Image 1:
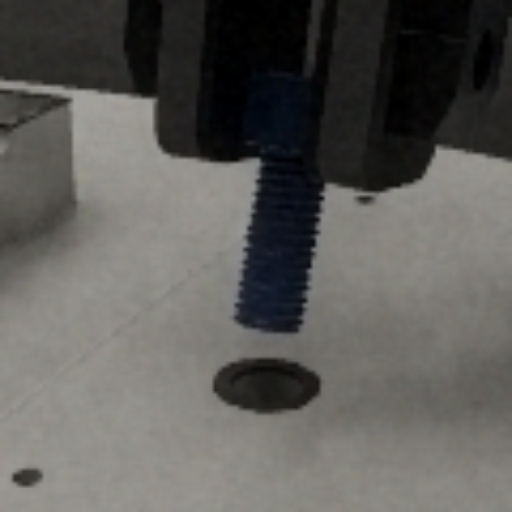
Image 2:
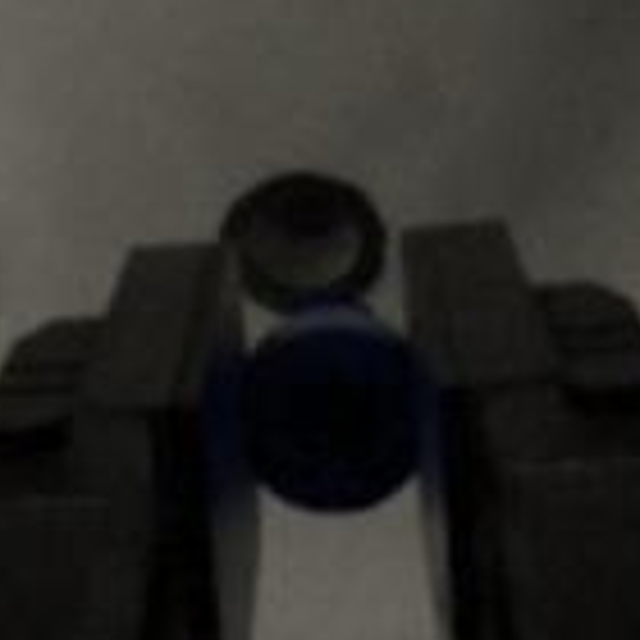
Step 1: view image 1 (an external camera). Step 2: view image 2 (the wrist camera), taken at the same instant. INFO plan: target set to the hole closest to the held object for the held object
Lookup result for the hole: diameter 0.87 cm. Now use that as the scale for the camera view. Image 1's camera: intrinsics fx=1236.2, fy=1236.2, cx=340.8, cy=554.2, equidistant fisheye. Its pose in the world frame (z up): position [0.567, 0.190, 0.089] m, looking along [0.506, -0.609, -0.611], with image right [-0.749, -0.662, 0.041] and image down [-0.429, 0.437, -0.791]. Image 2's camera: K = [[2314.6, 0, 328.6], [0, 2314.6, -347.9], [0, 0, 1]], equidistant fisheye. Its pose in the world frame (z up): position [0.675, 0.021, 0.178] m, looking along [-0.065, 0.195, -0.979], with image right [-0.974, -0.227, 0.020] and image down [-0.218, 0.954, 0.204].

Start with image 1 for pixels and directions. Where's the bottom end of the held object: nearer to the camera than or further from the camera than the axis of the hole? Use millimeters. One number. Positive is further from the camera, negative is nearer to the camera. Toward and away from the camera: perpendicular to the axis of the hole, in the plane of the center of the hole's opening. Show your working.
Image 1: leading end at (267, 325), hole at (266, 383)
Image 2: leading end at (332, 343), hole at (304, 245)
Let g be the gap along the axis, d the offset away from image 1's camera, and s the offset to the right in image 1
s ≈ 0.0 mm
In image 1 it looks 6.5 mm out along the axis: 0.87 g + 0.5 d = 6.5
In image 2 it looks 7.4 mm out along the axis: 0.45 g - 0.77 d - 0.45 s = 7.4
Solving: g = 9.7 mm, d = -3.9 mm
Final answer: -3.9

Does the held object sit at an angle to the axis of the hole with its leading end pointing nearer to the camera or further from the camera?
Nearer

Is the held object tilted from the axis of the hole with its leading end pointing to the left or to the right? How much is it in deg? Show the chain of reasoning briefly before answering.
Leading end at (267, 325)
20 mm back along its center line: (296, 148)
If it were straight, that would be at (269, 156)
The difference has a component of 27.8 px to the right
At about 9.44 px/mm, that's 27.8 / 9.44 = 2.9 mm
Its back end leans asin(2.9 / 20) = 8° that way, so its leading end points to the left
Final answer: Left, 8°
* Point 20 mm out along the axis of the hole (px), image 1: (268, 227)
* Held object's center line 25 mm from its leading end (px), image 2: (333, 413)
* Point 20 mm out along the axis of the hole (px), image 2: (307, 371)
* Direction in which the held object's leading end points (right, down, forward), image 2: [0.00, 0.12, 0.99]
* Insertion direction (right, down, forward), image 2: [-0.02, -0.20, 0.98]
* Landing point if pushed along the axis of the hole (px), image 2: (329, 283)
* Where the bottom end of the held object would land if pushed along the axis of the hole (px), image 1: (266, 400)

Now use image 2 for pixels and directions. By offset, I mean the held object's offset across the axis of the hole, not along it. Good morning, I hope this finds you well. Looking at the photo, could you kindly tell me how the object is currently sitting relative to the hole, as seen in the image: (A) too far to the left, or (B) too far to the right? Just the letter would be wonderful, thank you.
B

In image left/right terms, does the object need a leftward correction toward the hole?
Yes
